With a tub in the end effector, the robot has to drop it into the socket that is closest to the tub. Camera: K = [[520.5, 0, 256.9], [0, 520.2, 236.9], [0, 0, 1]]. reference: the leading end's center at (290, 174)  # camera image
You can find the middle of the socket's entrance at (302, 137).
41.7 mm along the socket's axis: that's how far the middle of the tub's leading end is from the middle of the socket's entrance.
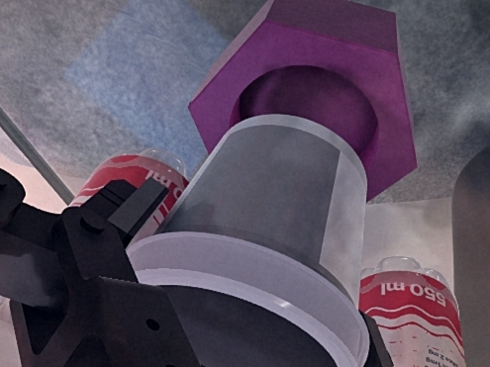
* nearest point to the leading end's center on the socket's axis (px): (288, 198)
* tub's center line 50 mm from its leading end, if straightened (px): (266, 279)

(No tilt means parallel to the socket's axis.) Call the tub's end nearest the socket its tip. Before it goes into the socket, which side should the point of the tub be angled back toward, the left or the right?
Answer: It should be angled back toward the left.

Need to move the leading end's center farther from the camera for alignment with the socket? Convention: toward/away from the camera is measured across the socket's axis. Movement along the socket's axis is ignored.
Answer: yes

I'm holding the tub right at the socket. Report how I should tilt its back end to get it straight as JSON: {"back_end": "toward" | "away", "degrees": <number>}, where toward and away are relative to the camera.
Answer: {"back_end": "toward", "degrees": 11}

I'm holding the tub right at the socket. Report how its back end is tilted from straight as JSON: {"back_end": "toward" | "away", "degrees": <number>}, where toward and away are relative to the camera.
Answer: {"back_end": "away", "degrees": 11}
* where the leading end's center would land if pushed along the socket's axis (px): (304, 115)
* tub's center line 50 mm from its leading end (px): (246, 295)
